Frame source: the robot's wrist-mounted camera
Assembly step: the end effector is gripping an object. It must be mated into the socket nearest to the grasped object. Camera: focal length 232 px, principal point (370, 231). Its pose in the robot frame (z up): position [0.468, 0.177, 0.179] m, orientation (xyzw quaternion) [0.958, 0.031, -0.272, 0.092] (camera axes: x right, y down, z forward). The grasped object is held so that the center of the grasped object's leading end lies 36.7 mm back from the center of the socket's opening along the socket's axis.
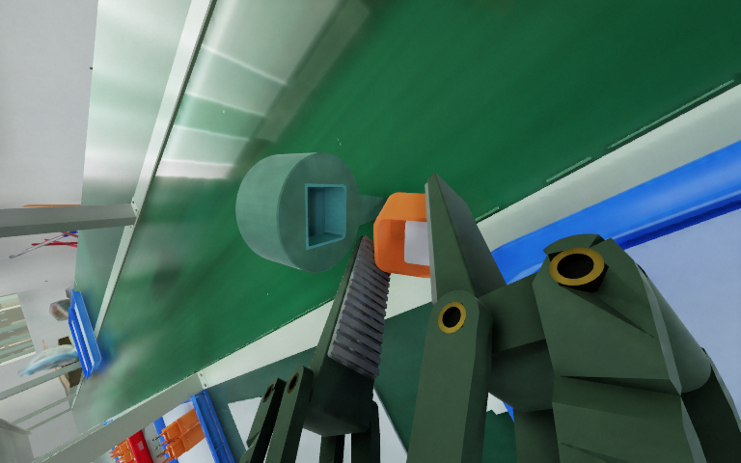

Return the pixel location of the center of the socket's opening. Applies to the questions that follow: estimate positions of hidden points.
(328, 214)

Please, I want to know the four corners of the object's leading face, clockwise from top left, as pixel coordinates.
(387, 194), (388, 235), (375, 266), (372, 219)

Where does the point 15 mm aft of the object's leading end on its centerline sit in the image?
(409, 231)

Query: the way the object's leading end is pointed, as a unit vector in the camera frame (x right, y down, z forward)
[-0.96, -0.10, 0.27]

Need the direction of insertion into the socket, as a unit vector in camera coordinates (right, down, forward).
[-0.85, -0.14, 0.51]

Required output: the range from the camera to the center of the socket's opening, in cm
14.6 cm

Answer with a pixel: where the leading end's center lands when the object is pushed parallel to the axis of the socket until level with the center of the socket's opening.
(330, 221)

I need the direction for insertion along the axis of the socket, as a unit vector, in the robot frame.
[-1.00, 0.03, 0.00]

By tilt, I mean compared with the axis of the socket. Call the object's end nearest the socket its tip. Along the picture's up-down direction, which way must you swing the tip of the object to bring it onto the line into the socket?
Upward

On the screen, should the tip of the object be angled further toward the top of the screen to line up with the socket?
Yes

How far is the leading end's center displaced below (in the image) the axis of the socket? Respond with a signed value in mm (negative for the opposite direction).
+3.8

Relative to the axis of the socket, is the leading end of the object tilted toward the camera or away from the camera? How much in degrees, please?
15 deg toward

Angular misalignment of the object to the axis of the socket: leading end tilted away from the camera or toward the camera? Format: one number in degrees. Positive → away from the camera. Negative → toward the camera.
-15

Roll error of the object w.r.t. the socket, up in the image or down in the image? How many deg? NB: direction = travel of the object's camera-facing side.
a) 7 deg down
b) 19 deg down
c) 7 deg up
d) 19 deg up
b

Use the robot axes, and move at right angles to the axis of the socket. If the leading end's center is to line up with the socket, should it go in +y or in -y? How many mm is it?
4.4 mm +y

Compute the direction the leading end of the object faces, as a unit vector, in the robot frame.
[-0.96, 0.03, 0.27]

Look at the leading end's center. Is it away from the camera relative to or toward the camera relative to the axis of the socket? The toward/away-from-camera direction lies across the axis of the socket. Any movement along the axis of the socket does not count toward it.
Away

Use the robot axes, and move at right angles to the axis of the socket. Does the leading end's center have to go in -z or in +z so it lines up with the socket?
+z

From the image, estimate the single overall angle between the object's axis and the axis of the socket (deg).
16
